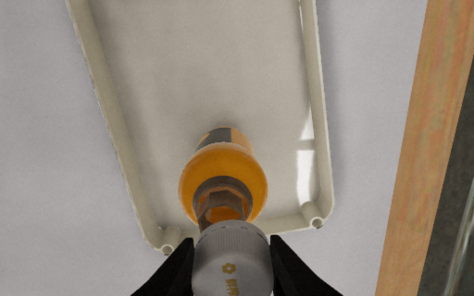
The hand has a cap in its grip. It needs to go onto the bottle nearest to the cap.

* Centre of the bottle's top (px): (222, 224)
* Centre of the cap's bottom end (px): (232, 249)
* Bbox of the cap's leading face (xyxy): [195, 219, 269, 276]
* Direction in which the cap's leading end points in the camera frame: [-0.03, -0.39, 0.92]
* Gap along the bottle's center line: 28 mm
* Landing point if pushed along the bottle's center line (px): (231, 215)
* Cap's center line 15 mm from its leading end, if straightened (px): (232, 274)

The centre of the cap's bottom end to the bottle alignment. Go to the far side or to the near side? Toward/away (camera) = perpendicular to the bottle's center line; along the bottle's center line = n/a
Far side

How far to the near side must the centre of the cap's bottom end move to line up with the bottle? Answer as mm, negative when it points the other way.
-6

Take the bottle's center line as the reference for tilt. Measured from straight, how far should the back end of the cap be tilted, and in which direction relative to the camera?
7°, toward the camera

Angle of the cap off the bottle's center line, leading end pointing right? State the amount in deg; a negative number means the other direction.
0
